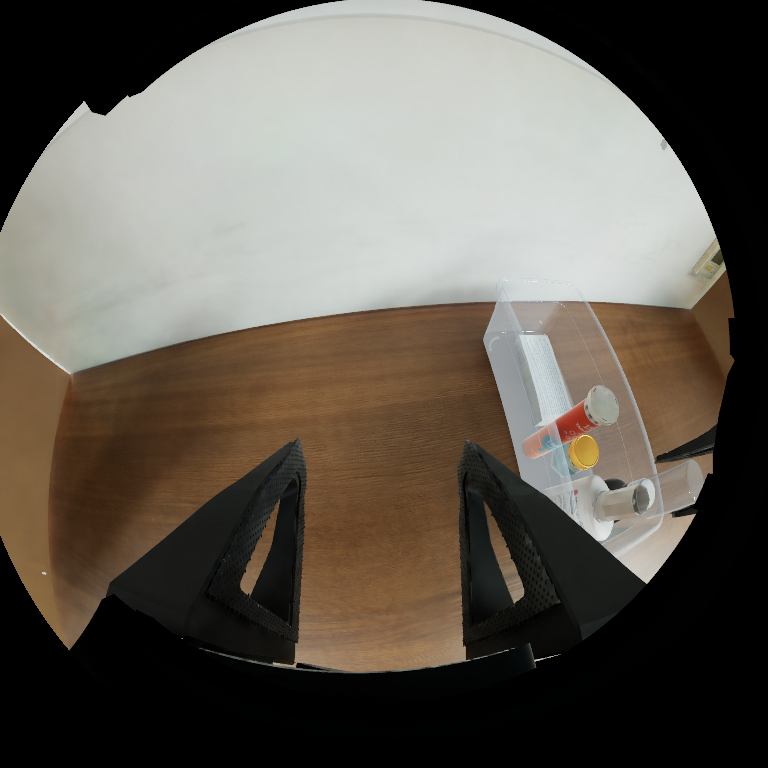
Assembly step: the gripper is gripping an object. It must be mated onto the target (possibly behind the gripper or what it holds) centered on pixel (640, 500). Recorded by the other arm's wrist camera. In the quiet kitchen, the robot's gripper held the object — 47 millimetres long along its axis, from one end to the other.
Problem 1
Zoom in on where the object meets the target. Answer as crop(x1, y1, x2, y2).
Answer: crop(600, 450, 700, 550)
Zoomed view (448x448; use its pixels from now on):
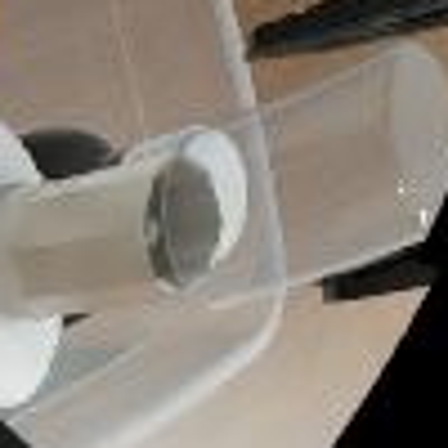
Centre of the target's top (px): (181, 224)
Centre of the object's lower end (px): (212, 218)
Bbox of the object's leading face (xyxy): [162, 129, 258, 310]
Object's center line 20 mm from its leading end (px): (301, 186)
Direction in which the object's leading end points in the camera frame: [-0.08, 0.51, 0.85]
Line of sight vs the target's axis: 50.6°
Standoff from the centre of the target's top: 5.7 mm
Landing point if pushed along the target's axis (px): (189, 223)
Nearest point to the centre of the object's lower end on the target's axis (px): (204, 219)
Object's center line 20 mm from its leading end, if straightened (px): (299, 198)
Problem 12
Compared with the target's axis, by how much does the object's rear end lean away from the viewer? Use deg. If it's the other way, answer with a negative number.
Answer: 3.4
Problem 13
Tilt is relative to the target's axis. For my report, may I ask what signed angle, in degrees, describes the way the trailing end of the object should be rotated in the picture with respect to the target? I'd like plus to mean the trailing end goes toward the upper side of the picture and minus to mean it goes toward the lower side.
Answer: -5.1°
